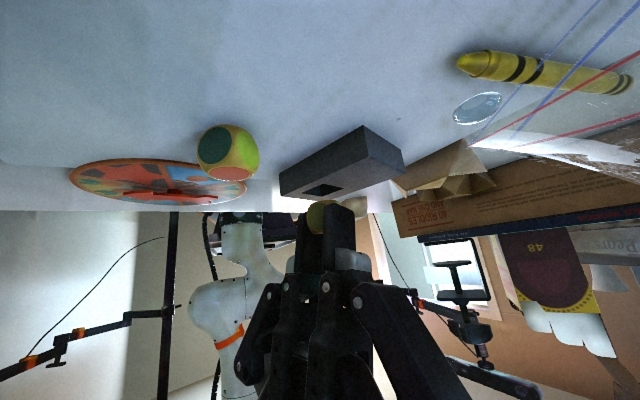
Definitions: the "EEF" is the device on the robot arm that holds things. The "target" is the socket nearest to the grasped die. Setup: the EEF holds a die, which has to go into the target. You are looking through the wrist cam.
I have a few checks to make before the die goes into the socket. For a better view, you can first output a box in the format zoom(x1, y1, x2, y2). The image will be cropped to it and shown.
zoom(270, 140, 370, 240)
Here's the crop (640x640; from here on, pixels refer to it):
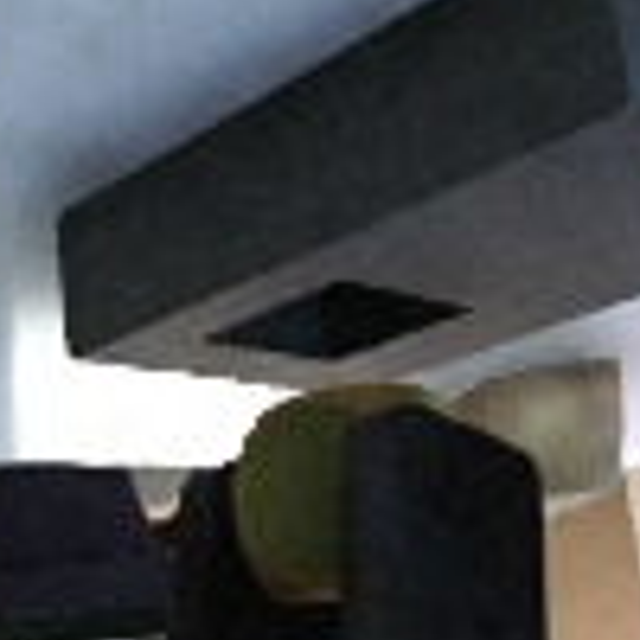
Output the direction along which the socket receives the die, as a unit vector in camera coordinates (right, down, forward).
[-0.12, -0.96, 0.25]
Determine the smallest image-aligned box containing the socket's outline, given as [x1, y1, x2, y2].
[196, 279, 475, 362]
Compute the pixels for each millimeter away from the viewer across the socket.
2.7
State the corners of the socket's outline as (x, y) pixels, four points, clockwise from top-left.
(196, 340), (340, 279), (475, 309), (333, 362)
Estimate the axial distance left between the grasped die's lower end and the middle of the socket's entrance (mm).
9.0 mm
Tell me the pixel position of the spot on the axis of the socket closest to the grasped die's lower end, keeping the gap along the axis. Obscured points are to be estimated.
(347, 406)
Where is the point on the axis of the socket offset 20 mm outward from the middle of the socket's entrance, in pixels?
(360, 511)
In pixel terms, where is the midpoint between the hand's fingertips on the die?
(351, 467)
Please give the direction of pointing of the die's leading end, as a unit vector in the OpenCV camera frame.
[-0.12, -0.96, 0.26]
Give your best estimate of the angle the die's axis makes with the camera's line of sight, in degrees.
76°
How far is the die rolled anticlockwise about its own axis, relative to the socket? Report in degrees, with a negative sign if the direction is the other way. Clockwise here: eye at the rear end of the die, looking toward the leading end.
-15
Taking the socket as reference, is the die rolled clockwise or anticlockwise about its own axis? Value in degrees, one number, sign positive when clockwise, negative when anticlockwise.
+15
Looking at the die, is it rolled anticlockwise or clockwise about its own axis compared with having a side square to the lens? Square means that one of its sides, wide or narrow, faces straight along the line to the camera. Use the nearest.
anticlockwise
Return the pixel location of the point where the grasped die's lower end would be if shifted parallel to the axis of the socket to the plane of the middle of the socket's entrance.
(337, 324)
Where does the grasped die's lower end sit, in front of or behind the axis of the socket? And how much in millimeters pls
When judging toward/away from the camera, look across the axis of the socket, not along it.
Hard to tell from this view: probably between 3.0 mm in front and 7.0 mm behind. I'd look again from closer, or from another side.
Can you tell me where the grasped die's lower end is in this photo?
(348, 406)
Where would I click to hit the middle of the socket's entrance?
(336, 325)
